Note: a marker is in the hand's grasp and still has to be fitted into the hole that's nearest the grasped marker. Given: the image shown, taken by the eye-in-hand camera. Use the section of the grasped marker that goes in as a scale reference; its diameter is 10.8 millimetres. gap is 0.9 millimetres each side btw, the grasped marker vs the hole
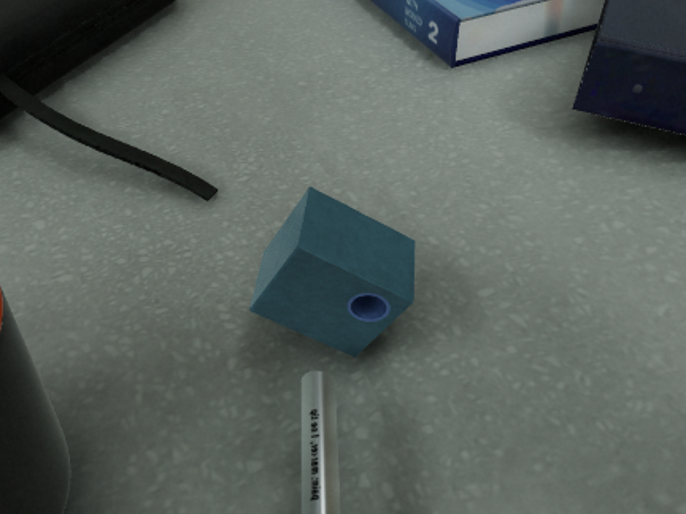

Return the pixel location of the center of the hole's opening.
(368, 307)
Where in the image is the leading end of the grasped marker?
(317, 378)
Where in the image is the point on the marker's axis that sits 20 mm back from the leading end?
(319, 433)
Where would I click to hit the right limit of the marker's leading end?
(334, 378)
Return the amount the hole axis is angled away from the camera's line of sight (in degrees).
48.1
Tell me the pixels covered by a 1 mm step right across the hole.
2.8
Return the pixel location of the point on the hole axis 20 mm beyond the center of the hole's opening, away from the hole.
(364, 352)
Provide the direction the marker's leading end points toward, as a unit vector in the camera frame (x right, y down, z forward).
[-0.02, -0.75, 0.67]
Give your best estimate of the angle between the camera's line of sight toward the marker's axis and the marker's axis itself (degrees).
55.2
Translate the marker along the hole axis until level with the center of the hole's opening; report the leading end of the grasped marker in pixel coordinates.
(328, 302)
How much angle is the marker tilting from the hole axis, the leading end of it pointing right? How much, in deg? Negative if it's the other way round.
-7.9
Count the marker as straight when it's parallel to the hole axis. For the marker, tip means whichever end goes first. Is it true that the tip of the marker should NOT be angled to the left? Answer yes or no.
yes
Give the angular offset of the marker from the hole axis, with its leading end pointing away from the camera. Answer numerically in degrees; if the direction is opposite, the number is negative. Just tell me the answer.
-0.4
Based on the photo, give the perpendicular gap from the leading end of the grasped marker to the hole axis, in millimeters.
14
